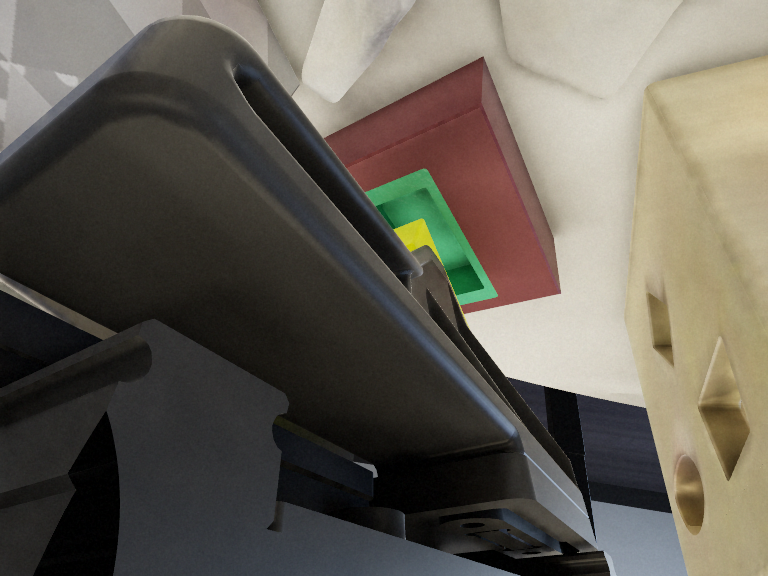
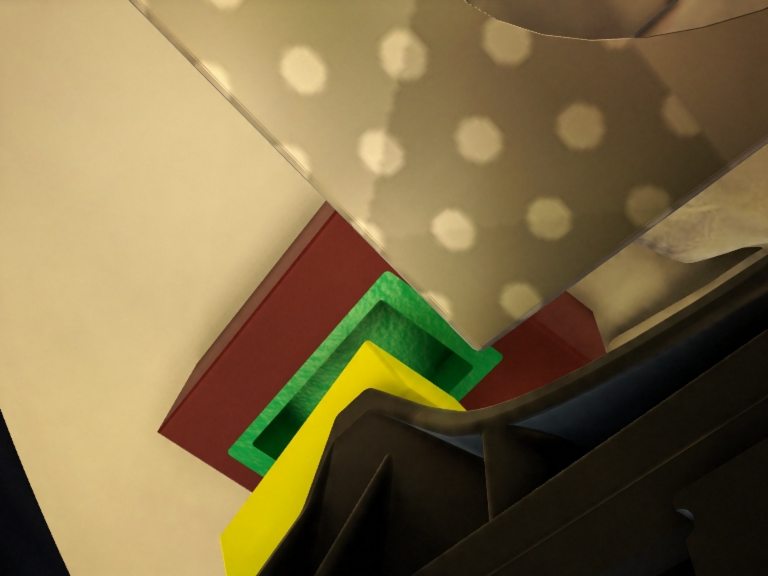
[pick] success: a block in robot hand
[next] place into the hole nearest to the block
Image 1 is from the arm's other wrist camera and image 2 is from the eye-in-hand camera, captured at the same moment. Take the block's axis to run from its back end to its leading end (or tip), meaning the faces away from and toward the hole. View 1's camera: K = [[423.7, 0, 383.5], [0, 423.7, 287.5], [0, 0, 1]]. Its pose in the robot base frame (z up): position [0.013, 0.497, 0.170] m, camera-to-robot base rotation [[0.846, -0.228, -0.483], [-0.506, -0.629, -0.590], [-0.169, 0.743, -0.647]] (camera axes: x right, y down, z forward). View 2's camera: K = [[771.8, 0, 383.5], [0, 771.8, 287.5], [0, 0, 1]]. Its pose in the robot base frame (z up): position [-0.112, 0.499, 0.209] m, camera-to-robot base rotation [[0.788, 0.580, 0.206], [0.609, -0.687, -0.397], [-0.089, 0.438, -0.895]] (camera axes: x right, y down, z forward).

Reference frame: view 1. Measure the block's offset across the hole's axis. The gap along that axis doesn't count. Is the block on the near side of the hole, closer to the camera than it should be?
No
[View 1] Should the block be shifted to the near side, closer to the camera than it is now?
Yes
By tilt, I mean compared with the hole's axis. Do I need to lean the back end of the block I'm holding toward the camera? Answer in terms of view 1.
No.
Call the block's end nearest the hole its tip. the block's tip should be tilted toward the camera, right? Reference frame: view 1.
yes
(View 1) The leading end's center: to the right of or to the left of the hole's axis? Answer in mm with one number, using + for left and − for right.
0
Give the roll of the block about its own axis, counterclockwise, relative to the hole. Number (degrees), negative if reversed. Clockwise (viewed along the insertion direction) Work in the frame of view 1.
-2
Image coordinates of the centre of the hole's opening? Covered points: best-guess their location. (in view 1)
(425, 252)
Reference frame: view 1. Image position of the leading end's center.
(417, 297)
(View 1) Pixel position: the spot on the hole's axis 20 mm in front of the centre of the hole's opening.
(419, 287)
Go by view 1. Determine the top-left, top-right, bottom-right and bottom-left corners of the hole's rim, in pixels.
(358, 212), (425, 186), (485, 288), (424, 302)
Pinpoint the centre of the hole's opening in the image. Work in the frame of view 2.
(358, 407)
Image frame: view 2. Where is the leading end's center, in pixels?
(339, 465)
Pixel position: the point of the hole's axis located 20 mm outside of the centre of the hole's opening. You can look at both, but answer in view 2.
(348, 454)
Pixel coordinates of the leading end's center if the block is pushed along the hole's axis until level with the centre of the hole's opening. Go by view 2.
(352, 407)
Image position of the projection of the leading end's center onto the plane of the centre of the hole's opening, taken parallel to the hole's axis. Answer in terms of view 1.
(424, 255)
